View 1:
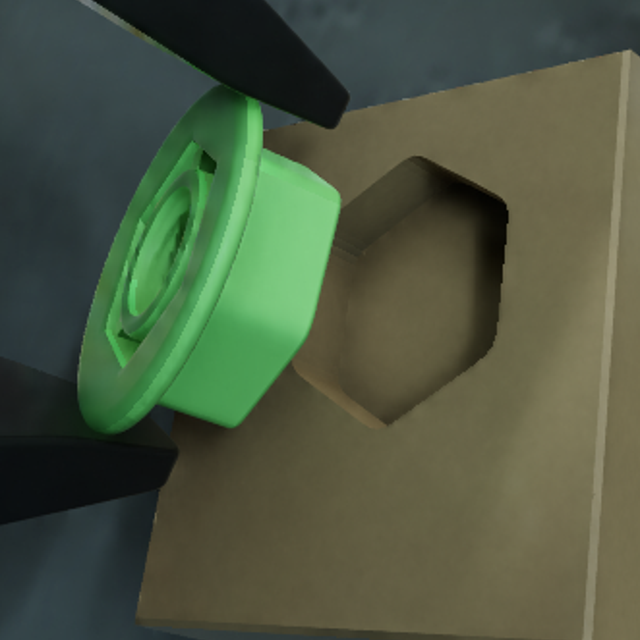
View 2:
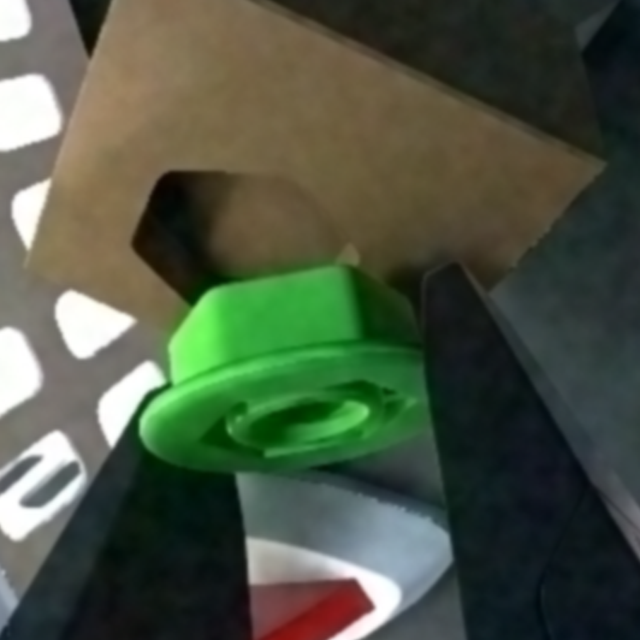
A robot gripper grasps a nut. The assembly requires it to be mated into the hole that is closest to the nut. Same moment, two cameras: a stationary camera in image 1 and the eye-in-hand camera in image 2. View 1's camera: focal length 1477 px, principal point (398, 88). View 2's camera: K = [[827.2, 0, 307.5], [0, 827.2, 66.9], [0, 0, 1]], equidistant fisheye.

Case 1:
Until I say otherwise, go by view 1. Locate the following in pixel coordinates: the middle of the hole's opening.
(396, 286)

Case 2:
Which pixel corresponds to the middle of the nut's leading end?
(271, 293)

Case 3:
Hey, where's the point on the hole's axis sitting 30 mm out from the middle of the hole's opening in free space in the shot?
(180, 174)

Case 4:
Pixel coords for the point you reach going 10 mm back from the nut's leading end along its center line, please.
(177, 257)

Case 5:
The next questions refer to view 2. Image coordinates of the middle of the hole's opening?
(241, 252)

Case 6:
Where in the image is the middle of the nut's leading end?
(289, 323)

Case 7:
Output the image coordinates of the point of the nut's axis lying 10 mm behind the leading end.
(304, 406)

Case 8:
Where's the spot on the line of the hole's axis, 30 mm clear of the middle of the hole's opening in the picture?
(181, 466)

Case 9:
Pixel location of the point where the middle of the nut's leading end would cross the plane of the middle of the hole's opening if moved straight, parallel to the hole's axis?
(302, 257)

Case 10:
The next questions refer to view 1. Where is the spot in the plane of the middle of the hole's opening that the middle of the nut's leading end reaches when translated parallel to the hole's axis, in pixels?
(340, 326)

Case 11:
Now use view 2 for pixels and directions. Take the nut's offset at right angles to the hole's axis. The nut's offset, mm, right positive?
7.3 mm

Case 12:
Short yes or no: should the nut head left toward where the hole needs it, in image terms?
Yes

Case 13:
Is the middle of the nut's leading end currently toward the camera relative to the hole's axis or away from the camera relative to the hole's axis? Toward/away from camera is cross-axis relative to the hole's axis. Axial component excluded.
Toward

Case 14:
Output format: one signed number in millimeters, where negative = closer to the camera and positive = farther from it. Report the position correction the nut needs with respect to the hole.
1.8

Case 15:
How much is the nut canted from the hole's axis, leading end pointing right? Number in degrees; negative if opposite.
-20

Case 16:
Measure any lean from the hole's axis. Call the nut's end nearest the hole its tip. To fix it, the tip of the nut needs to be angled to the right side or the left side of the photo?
It needs to be angled to the right side.

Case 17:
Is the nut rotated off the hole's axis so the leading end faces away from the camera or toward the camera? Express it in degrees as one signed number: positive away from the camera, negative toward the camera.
-11

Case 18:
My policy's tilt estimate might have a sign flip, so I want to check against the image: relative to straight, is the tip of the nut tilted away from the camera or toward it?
The tip is tilted toward the camera.
